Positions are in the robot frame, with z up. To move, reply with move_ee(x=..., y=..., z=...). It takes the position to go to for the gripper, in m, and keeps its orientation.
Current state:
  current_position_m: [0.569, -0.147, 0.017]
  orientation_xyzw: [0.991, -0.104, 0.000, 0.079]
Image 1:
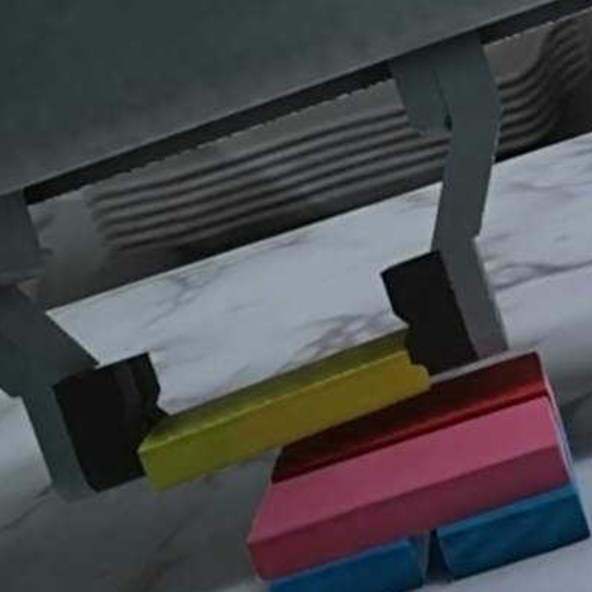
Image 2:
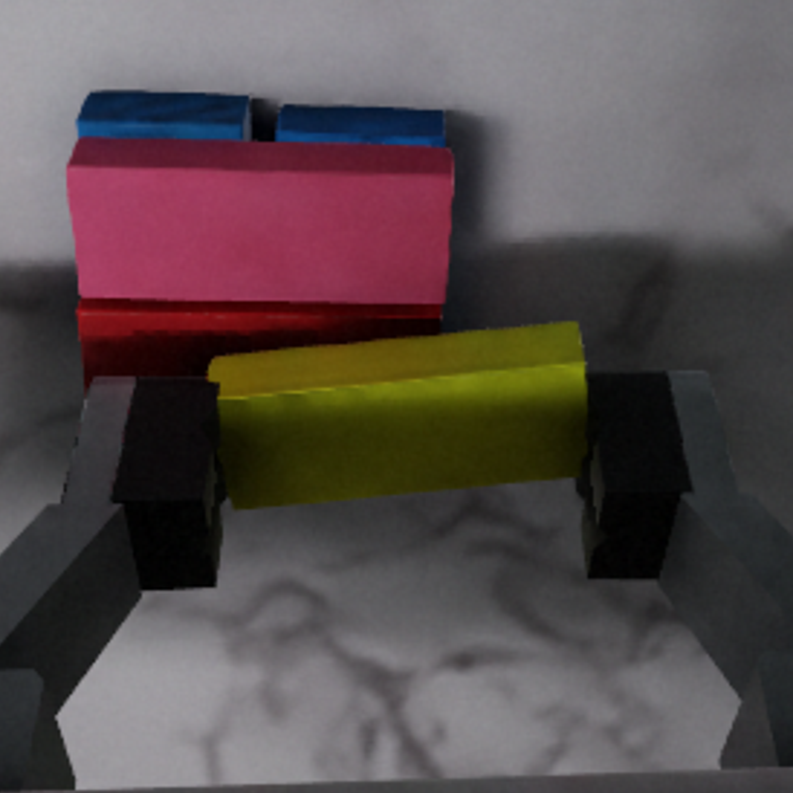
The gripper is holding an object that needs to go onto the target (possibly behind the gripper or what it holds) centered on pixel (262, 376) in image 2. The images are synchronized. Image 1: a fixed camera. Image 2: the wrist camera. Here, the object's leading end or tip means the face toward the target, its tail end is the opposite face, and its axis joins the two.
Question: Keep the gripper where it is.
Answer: move_ee(x=0.569, y=-0.147, z=0.017)

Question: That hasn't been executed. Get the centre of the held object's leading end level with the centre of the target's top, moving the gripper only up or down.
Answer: move_ee(x=0.569, y=-0.147, z=0.014)
